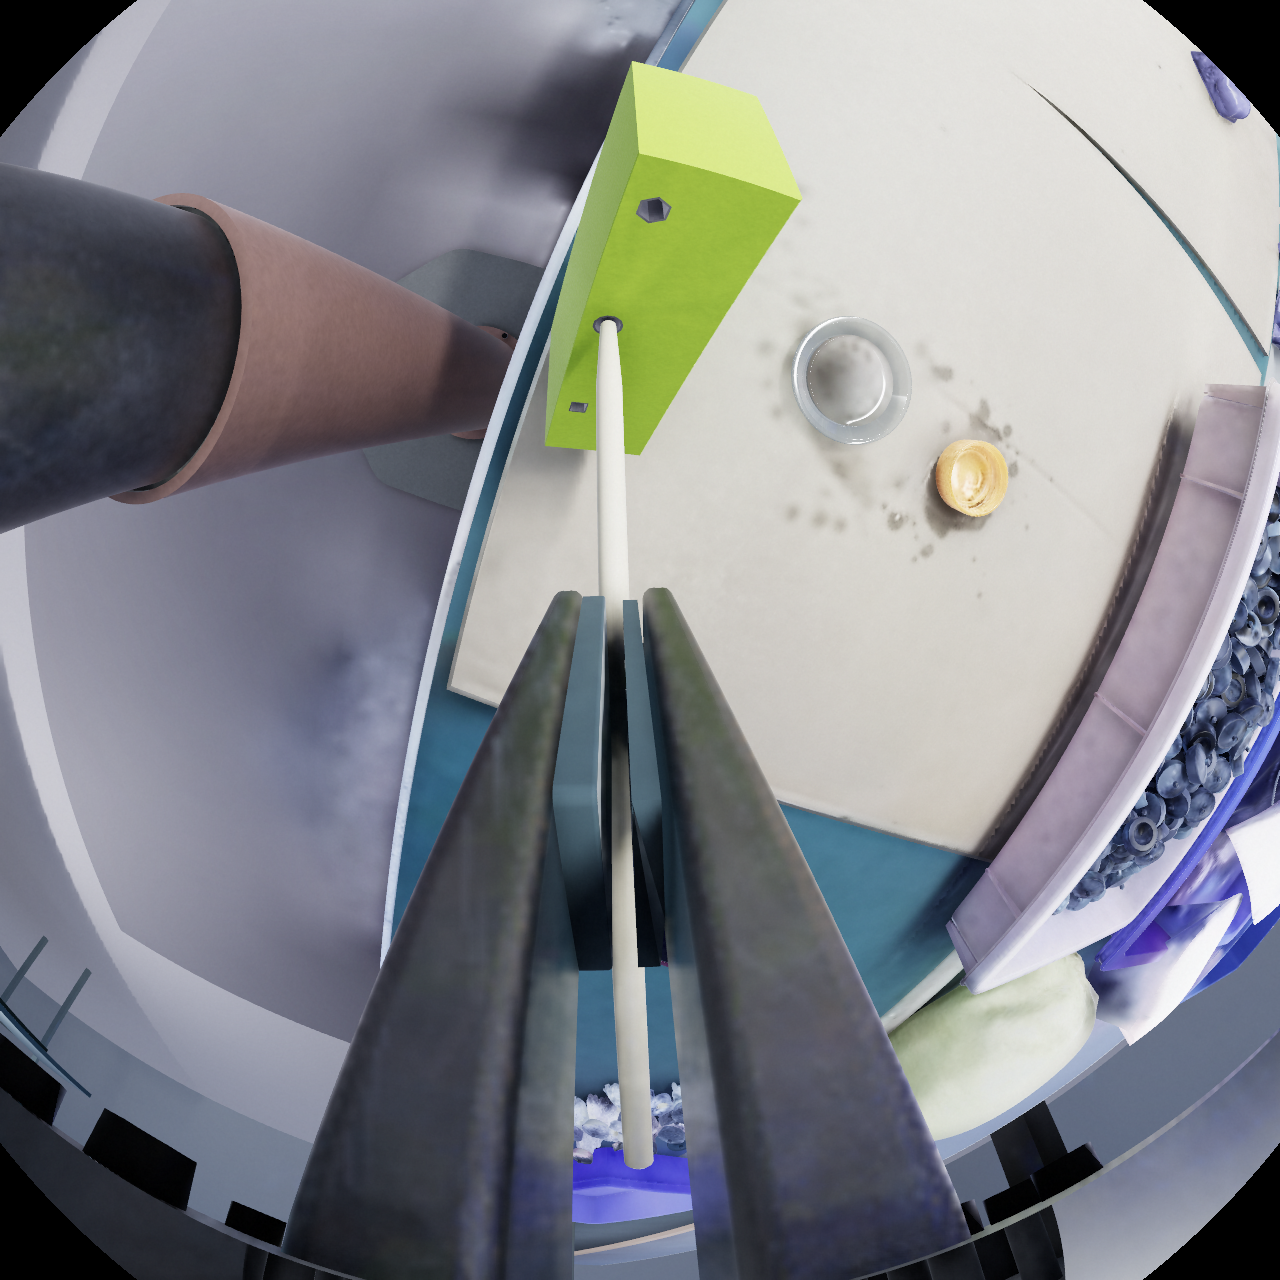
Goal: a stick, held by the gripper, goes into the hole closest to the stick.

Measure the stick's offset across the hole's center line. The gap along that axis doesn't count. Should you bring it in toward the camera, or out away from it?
Out away from it
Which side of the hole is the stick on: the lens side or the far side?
the lens side
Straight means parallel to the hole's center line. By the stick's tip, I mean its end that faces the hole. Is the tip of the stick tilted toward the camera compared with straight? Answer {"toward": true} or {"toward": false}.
{"toward": false}
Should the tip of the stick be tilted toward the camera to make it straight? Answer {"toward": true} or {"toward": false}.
{"toward": true}
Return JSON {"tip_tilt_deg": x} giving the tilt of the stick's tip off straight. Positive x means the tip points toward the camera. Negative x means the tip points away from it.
{"tip_tilt_deg": -5.4}
